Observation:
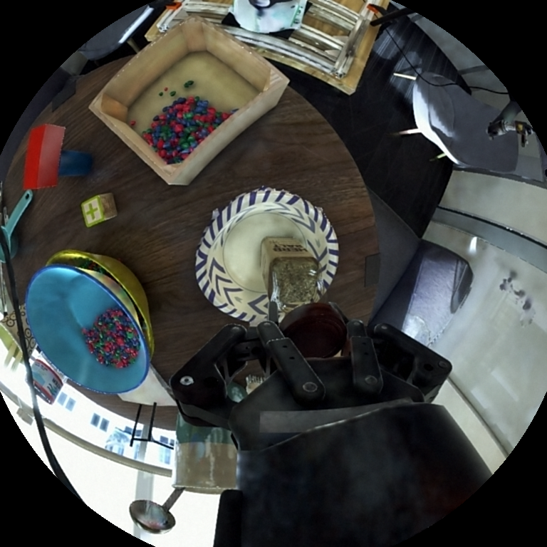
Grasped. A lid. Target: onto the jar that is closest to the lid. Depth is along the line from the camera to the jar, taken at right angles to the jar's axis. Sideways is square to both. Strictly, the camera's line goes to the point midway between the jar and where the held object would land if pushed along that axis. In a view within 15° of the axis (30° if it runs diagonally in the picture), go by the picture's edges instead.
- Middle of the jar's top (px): [304, 300]
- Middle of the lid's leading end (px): [311, 329]
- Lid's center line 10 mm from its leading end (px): [313, 339]
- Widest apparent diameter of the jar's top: 50 px
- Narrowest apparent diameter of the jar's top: 40 px
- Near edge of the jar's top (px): [294, 281]
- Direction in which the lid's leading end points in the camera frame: [-0.02, -0.42, 0.91]
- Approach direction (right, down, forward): [-0.16, -0.41, 0.90]
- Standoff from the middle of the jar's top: 2.43 cm
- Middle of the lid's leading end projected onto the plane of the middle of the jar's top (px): [300, 309]
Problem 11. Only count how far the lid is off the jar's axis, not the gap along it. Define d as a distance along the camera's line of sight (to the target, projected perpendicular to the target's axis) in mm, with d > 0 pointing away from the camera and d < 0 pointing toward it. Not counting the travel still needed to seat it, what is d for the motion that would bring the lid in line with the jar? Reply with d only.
-5.6
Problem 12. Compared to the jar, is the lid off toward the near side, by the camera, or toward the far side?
Toward the far side, 5.6 mm.
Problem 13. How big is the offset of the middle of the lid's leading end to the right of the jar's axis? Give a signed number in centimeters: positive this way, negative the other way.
-0.52
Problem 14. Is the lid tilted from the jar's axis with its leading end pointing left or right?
Right
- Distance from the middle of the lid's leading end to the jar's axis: 0.76 cm
